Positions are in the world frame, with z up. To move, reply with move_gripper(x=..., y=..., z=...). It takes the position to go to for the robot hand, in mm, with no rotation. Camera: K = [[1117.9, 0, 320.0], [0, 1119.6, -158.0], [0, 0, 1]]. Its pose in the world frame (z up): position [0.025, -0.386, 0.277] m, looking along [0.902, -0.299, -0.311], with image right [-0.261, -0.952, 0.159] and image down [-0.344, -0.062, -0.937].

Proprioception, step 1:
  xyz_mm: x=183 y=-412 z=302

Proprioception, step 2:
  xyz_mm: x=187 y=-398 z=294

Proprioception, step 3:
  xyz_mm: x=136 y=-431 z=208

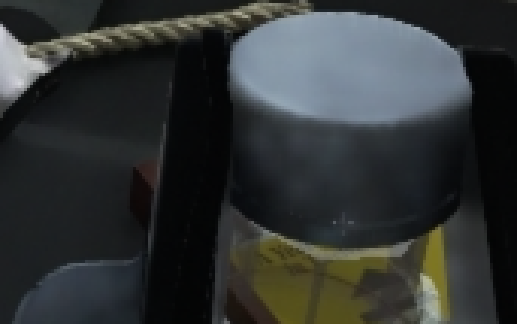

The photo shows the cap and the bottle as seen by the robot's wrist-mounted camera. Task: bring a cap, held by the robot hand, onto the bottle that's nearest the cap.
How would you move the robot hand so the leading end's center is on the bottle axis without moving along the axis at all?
move_gripper(x=135, y=-430, z=208)
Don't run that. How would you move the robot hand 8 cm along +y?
move_gripper(x=136, y=-351, z=208)
